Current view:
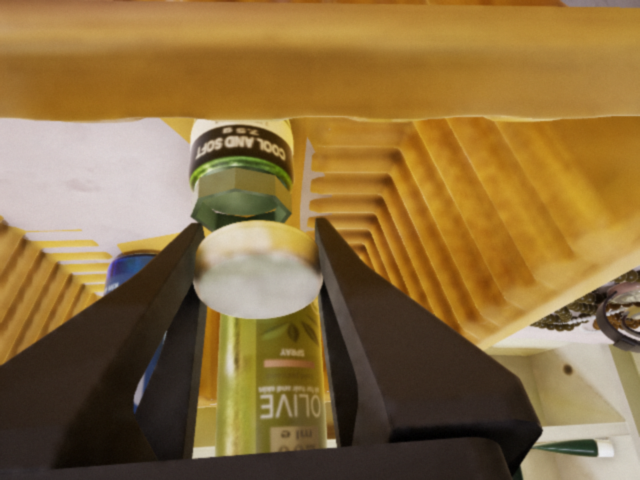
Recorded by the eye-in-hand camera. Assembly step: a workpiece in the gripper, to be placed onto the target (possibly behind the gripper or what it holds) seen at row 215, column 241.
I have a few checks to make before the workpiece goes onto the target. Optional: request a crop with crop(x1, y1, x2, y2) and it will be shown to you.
crop(150, 90, 390, 330)
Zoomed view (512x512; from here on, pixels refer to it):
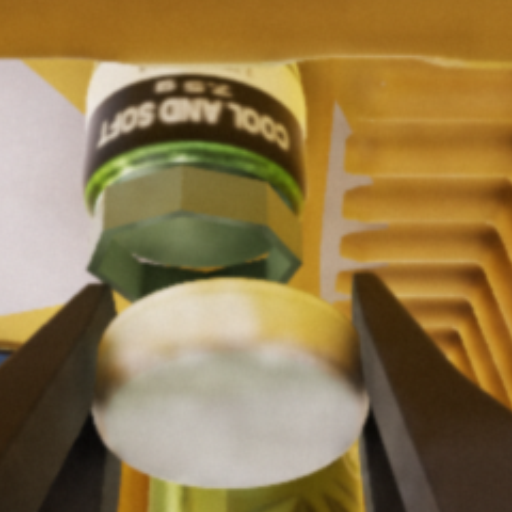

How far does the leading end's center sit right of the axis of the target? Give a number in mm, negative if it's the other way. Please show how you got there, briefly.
Leading end at (232, 363), target at (195, 268)
Gap along the axis ≈ 12.9 mm
Pushed straight on, it lands at (233, 270)
Its miss has a component of 37.9 px right
Scale that way ≈ 7.86 px/mm
Offset = 37.9 / 7.86 = 4.8 mm
So: 4.8

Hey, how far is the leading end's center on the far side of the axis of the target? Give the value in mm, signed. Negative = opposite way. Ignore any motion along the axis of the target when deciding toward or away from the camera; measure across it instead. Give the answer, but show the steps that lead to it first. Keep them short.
Leading end at (232, 363), target at (195, 268)
Gap along the axis ≈ 12.9 mm
Pushed straight on, it lands at (233, 270)
Its miss has a component of 1.6 px away from the camera
Scale that way ≈ 3.65 px/mm
Offset = 1.6 / 3.65 = 0.4 mm
So: 0.4

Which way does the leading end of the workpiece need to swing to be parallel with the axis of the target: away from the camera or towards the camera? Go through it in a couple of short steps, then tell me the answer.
If it were straight, the workpiece would be seen about 68° from end-on
It's seen about 54° from end-on
Its rear end leans 68 - 54 = 14° towards the camera, so its leading end points away from the camera
So: Towards

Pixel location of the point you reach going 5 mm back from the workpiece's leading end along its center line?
(232, 396)

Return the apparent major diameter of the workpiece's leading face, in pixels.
267

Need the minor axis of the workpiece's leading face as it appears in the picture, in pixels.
157

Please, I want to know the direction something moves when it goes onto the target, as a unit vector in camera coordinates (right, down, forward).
[-0.06, -0.91, 0.42]

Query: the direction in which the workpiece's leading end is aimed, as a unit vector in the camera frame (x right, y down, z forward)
[-0.08, -0.78, 0.62]

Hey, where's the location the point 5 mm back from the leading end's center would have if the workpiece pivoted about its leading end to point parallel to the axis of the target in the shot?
(232, 401)

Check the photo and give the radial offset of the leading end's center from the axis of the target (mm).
4.8
